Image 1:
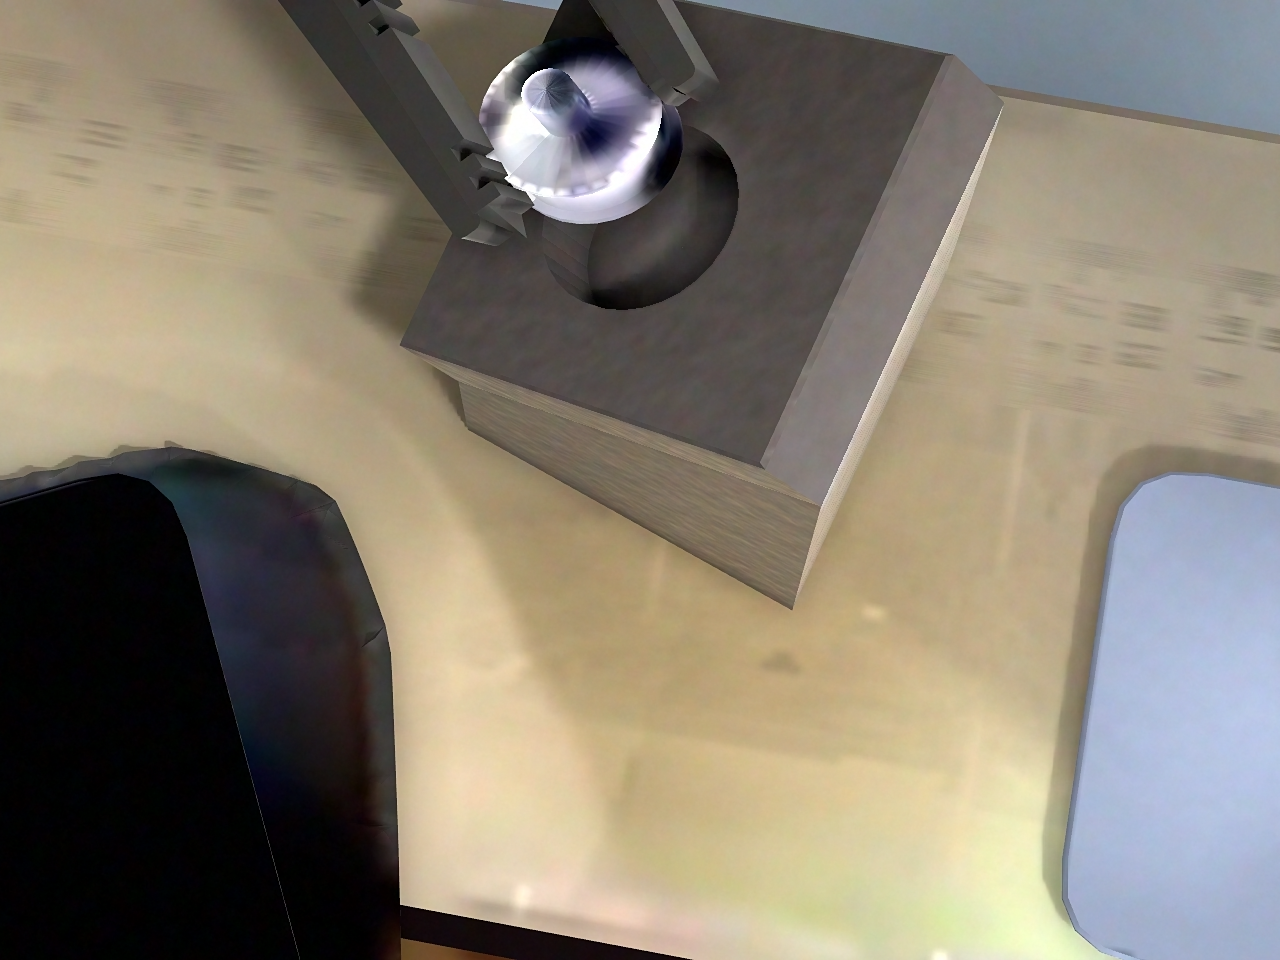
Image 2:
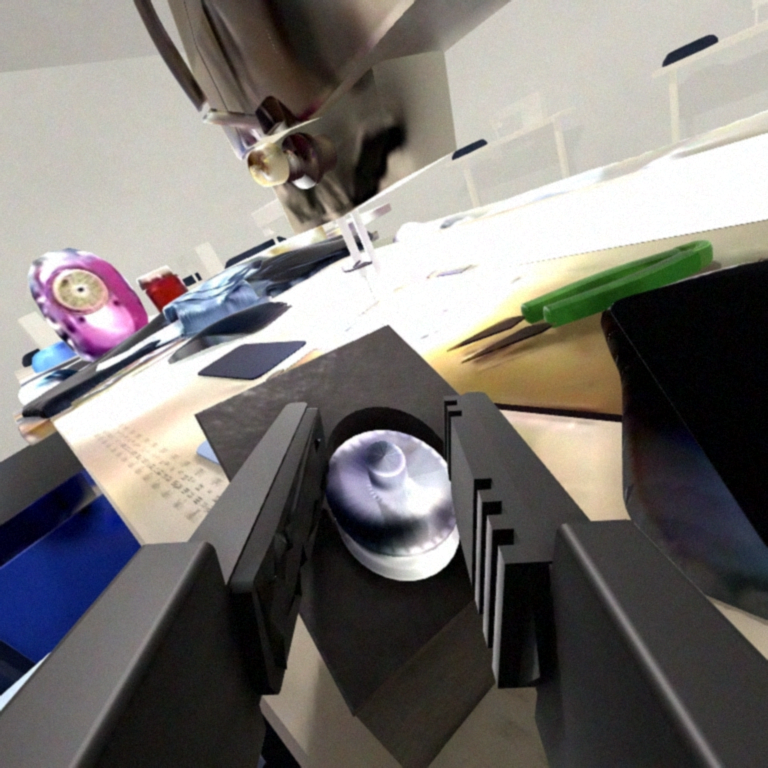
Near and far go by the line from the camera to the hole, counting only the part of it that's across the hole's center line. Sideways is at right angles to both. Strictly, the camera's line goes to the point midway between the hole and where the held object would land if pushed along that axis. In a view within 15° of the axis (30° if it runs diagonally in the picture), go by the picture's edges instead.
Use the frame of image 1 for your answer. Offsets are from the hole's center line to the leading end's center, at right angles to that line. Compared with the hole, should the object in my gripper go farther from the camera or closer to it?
It should go closer to the camera.
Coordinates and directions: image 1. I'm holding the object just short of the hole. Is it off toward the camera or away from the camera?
It's off away from the camera.
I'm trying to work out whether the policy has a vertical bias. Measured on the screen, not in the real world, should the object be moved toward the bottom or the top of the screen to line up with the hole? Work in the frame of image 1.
Bottom
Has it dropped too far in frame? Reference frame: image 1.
No
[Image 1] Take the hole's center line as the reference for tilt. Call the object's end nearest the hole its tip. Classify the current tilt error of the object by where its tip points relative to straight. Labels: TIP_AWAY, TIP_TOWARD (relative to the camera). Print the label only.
TIP_AWAY
